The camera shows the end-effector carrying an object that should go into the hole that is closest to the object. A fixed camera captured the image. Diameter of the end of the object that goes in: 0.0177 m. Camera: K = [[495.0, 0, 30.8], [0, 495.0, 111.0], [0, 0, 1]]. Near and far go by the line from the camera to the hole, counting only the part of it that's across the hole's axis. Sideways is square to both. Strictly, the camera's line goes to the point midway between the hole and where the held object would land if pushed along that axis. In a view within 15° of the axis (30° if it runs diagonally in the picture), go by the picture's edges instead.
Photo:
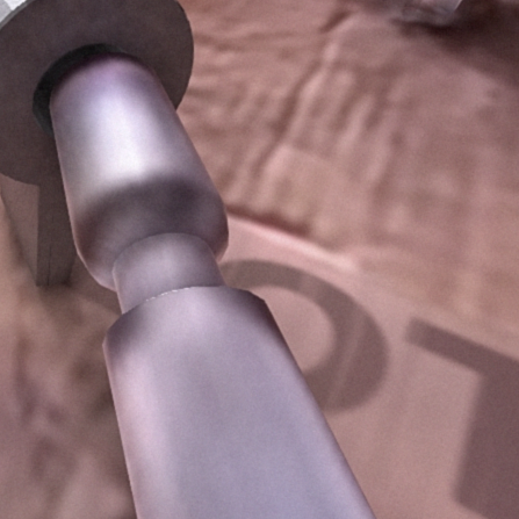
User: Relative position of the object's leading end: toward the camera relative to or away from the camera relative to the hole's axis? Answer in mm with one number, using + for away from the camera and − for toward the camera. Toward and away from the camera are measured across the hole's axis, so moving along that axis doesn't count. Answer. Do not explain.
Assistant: 0

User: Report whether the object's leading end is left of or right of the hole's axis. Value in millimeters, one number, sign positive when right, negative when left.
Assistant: 2

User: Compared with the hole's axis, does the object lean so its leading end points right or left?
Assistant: Right

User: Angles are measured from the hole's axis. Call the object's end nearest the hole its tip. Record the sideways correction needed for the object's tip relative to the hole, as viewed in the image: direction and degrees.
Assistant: Left, 12°
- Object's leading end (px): (104, 97)
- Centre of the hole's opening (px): (86, 94)
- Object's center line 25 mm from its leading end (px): (144, 218)
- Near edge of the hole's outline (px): (57, 58)
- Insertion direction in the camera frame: [-0.32, -0.56, 0.76]
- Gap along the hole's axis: 3 mm
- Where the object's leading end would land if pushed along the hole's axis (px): (95, 86)
